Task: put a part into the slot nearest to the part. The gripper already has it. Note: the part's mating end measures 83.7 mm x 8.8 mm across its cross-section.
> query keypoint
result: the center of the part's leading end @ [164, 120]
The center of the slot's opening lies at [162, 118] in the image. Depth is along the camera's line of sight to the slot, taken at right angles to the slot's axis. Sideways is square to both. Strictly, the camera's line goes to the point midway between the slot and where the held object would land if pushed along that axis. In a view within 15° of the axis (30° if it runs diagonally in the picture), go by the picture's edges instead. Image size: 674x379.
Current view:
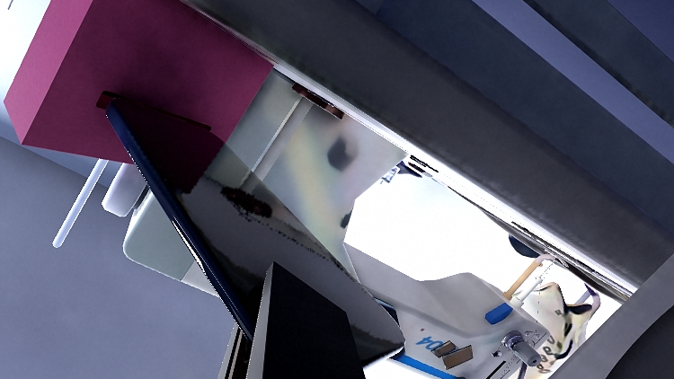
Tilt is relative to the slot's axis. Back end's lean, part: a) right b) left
b
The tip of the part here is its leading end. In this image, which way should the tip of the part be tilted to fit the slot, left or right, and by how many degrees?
Left, 3 degrees
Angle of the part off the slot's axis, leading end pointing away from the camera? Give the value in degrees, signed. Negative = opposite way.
4
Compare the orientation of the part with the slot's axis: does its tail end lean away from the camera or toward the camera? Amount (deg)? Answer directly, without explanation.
Toward, 4°
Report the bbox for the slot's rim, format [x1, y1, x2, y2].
[94, 89, 212, 139]
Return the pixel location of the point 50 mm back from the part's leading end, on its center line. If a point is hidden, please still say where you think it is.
[204, 168]
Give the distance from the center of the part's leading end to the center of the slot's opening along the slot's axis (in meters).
0.0030 m
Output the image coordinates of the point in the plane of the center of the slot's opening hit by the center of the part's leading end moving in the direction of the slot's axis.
[162, 118]
